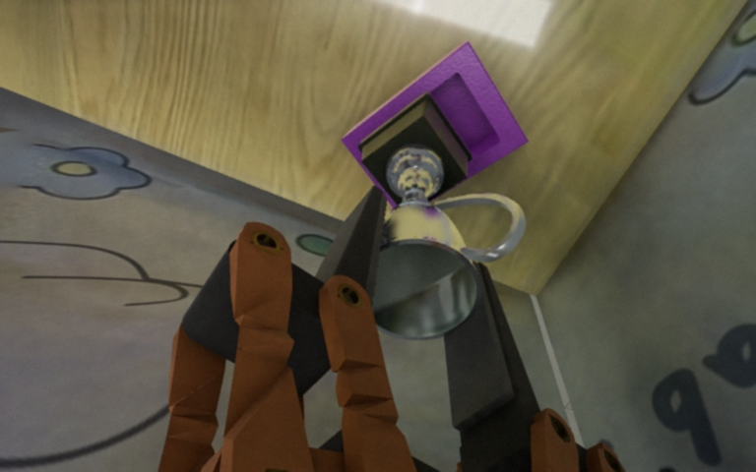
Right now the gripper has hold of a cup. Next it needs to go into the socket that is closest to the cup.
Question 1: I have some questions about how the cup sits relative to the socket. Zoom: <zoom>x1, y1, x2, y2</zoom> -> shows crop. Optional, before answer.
<zoom>260, 10, 600, 350</zoom>
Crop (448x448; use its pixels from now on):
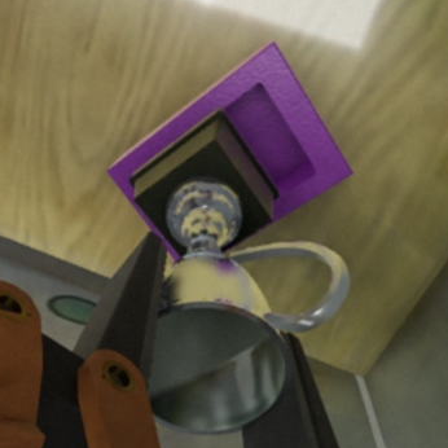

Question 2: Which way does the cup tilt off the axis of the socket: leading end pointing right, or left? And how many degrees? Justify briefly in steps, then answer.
Leading end at (204, 182)
50 mm back along its center line: (202, 225)
If it were straight, that would be at (194, 216)
The difference has a component of 8.4 px right
At about 2.62 px/mm, that's 8.4 / 2.62 = 3.2 mm
Its rear end leans asin(3.2 / 50) = 4° that way, so its leading end points left
Answer: 4° left

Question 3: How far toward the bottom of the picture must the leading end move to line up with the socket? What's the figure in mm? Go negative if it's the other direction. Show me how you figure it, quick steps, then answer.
Leading end at (204, 182), socket at (239, 162)
Gap along the axis ≈ 27.5 mm
Pushed straight in, it lands at (208, 168)
Its miss has a component of 7.1 px toward the bottom of the picture
Scale that way ≈ 1.98 px/mm
Offset = 7.1 / 1.98 = 3.6 mm
Answer: -3.6

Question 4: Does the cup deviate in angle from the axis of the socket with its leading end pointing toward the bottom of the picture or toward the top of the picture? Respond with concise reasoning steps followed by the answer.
Leading end at (204, 182)
50 mm back along its center line: (202, 225)
If it were straight, that would be at (194, 216)
The difference has a component of 8.7 px toward the bottom of the picture
At about 2.51 px/mm, that's 8.7 / 2.51 = 3.5 mm
Its rear end leans asin(3.5 / 50) = 4° that way, so its leading end points toward the top of the picture
Answer: up

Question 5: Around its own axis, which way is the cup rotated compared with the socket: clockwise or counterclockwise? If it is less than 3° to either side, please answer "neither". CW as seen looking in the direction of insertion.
neither

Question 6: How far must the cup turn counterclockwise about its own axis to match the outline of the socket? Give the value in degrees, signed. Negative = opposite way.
0
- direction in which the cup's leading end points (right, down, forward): [0.10, -0.52, 0.85]
